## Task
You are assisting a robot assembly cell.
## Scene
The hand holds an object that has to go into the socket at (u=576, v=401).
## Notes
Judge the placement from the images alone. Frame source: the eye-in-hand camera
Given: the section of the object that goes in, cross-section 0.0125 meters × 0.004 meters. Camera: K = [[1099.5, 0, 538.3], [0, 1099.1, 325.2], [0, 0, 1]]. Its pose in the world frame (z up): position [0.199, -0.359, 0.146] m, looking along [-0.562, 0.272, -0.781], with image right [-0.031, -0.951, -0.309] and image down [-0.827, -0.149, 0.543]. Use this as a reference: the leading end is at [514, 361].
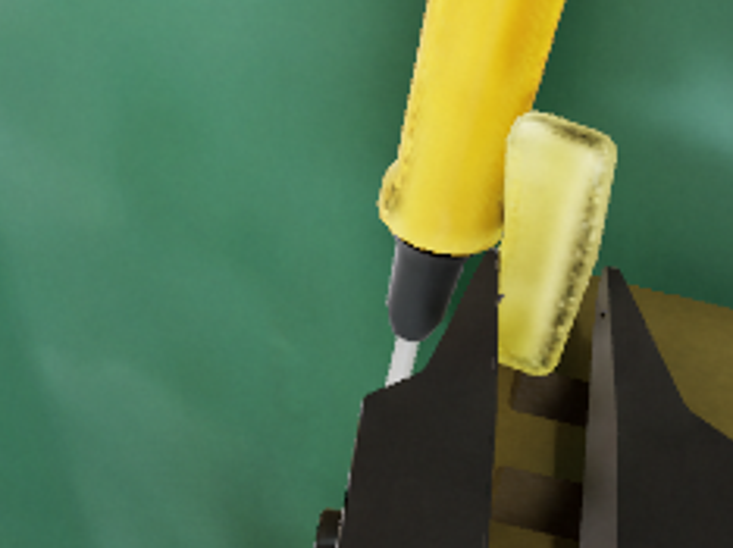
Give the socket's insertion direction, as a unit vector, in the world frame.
[-0.97, 0.25, 0.00]
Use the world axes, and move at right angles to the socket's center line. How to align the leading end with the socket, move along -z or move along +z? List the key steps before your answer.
Move right ≈ 9.4 mm, along [-0.25, -0.96, -0.13]
Move to the far side ≈ -3.4 mm, along [0.03, 0.13, -0.99]
z: 9.4 × -0.13 + -3.4 × -0.99 = 2.1 mm
Final answer: +z
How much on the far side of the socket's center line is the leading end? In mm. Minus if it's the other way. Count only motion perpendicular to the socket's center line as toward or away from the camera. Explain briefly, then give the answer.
Leading end at [514, 361], socket at [576, 401]
Gap along the axis ≈ 0.9 mm
Pushed straight in, it lands at [512, 365]
Its miss has a component of 16.7 px to the far side
Scale that way ≈ 4.97 px/mm
Offset = 16.7 / 4.97 = 3.4 mm
Final answer: 3.4
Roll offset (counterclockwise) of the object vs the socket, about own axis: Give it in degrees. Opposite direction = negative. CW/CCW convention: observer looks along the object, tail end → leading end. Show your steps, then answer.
Across its leading end, its midline runs from [476, 348] to [551, 373]
Matched to the socket, that would run from [475, 351] to [552, 370]
So it's rolled about 8° clockwise
Final answer: -8
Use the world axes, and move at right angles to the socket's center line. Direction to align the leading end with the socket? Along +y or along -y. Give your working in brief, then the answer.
Move right ≈ 9.4 mm, along [-0.25, -0.96, -0.13]
Move to the far side ≈ -3.4 mm, along [0.03, 0.13, -0.99]
y: 9.4 × -0.96 + -3.4 × 0.13 = -9.5 mm
Final answer: -y
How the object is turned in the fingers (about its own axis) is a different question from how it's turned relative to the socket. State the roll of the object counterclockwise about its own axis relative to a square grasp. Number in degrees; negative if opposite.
-13
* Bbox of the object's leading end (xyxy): [472, 340, 555, 382]
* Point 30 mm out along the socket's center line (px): [637, 210]
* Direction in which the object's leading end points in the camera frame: [-0.21, 0.76, 0.61]
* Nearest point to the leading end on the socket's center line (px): [578, 396]
